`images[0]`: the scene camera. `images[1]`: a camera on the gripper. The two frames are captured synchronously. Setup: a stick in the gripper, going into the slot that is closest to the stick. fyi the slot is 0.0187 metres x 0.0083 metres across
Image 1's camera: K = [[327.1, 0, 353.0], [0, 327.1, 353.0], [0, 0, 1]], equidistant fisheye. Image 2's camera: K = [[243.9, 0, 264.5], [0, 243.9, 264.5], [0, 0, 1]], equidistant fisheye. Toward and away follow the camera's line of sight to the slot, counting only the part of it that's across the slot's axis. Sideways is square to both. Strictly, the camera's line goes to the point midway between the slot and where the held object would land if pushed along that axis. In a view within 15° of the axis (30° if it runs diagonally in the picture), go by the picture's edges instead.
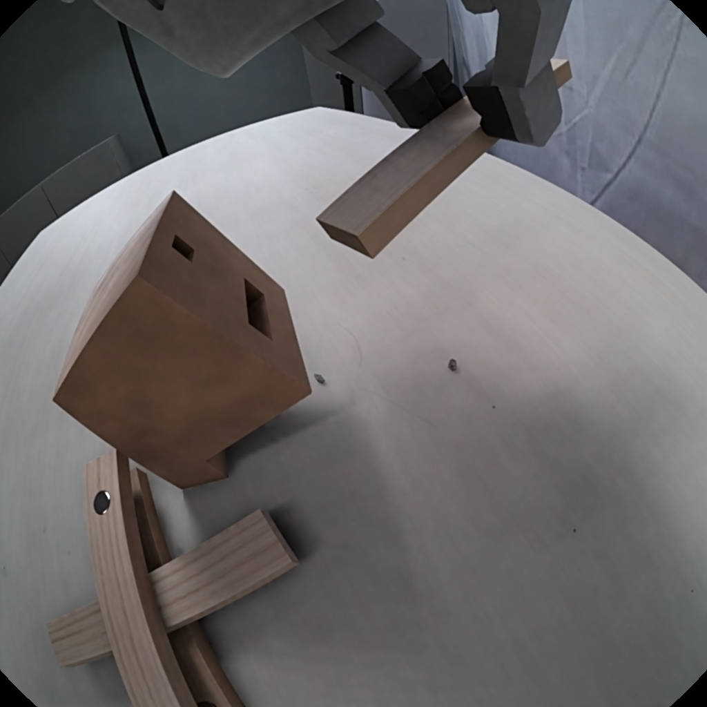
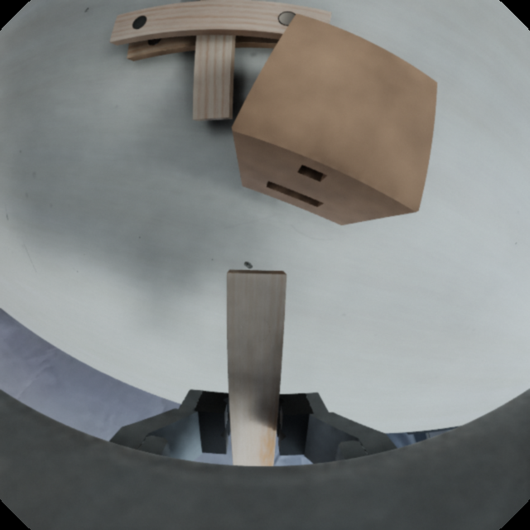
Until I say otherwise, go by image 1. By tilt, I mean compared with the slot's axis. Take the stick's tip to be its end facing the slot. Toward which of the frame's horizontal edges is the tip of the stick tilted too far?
Toward the bottom edge
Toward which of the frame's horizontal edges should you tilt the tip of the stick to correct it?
Toward the top edge
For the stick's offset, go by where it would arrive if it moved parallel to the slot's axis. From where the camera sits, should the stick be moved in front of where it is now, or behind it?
behind
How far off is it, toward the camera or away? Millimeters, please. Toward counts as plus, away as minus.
+3.8 mm
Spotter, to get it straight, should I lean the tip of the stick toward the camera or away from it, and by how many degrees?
Away from the camera, 16°
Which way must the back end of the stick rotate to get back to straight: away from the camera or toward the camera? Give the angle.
Toward the camera, 16°
